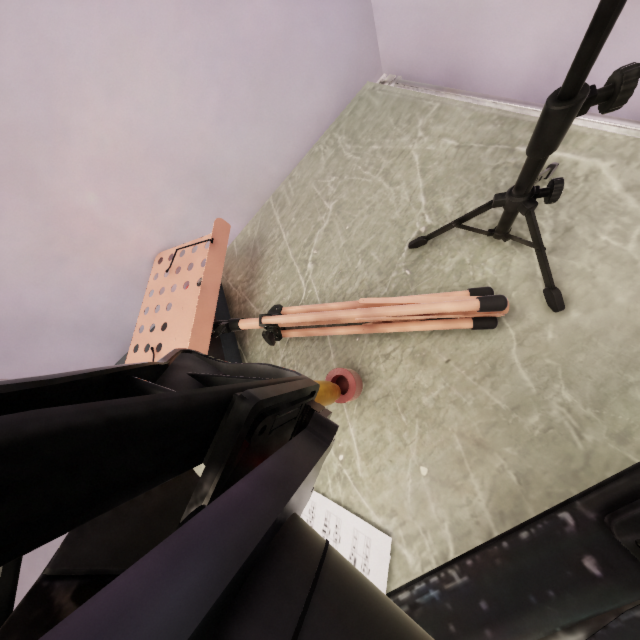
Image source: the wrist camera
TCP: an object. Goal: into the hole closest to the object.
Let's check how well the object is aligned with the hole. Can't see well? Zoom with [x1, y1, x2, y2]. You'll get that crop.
[300, 330, 400, 430]
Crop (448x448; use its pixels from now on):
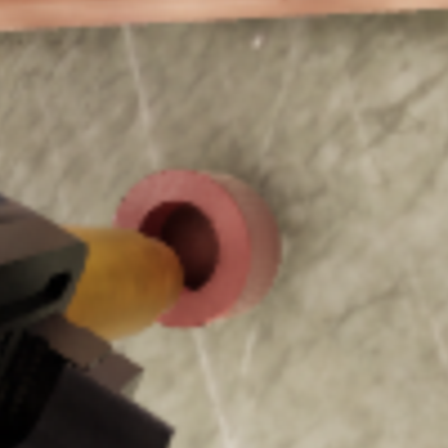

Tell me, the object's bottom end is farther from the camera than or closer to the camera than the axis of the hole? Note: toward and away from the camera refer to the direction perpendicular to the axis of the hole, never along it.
Farther

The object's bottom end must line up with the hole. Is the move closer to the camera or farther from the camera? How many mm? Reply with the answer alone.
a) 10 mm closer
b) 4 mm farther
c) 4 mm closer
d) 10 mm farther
a

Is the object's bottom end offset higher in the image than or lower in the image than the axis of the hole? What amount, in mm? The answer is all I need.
Lower, 8 mm

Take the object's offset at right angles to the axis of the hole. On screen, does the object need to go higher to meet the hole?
Yes

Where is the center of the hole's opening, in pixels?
[176, 246]

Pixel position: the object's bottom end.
[149, 277]

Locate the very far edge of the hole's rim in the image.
[135, 251]

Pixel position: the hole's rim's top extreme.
[171, 200]

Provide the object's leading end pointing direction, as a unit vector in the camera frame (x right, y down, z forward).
[0.47, 0.25, 0.85]

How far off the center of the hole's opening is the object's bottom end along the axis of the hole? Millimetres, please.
Unclear from this far: probably 0 to 21 mm. A closer look would help.

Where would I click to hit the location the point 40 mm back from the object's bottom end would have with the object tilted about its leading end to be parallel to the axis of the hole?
[90, 284]

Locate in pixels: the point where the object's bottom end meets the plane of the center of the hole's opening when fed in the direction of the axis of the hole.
[150, 277]
